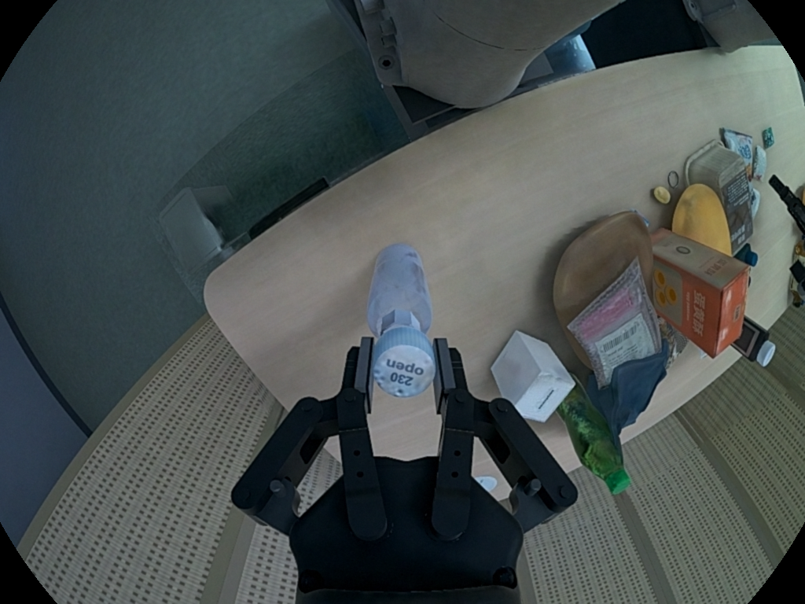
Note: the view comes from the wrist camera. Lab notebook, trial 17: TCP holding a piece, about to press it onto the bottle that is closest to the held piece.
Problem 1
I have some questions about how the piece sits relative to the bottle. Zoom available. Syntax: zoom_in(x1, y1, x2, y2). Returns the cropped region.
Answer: zoom_in(340, 250, 490, 400)
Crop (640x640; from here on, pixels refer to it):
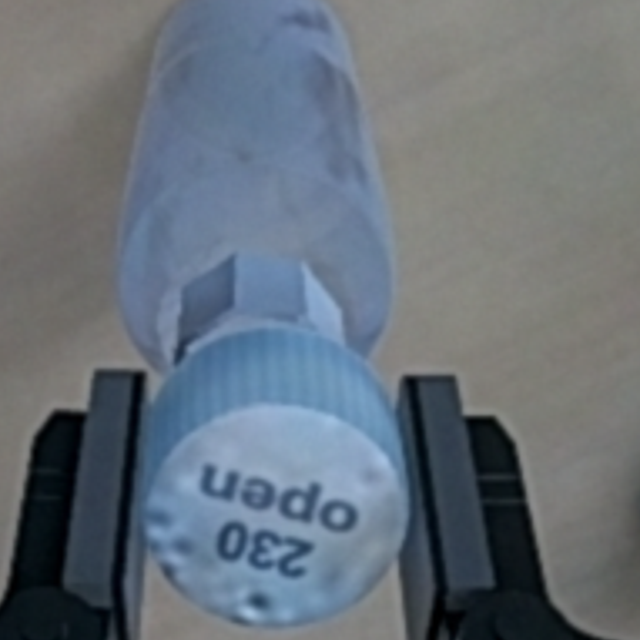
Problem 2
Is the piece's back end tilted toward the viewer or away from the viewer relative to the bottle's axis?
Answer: toward
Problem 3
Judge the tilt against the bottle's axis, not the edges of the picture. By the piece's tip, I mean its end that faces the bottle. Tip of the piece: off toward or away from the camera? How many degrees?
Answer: Away, 7°
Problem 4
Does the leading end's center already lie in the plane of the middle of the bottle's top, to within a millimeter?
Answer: no
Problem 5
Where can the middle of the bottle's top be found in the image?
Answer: [256, 385]
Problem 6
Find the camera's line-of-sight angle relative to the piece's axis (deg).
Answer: 27
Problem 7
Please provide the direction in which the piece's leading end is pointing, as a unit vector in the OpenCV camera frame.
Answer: [-0.02, -0.30, 0.95]
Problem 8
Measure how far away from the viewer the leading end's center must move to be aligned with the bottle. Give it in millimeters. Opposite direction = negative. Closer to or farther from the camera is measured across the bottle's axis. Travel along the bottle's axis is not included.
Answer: +7.8
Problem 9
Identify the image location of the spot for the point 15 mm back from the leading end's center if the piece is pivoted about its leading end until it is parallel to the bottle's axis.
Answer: [273, 505]
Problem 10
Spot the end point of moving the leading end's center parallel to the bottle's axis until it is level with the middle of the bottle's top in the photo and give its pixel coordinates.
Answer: [268, 341]
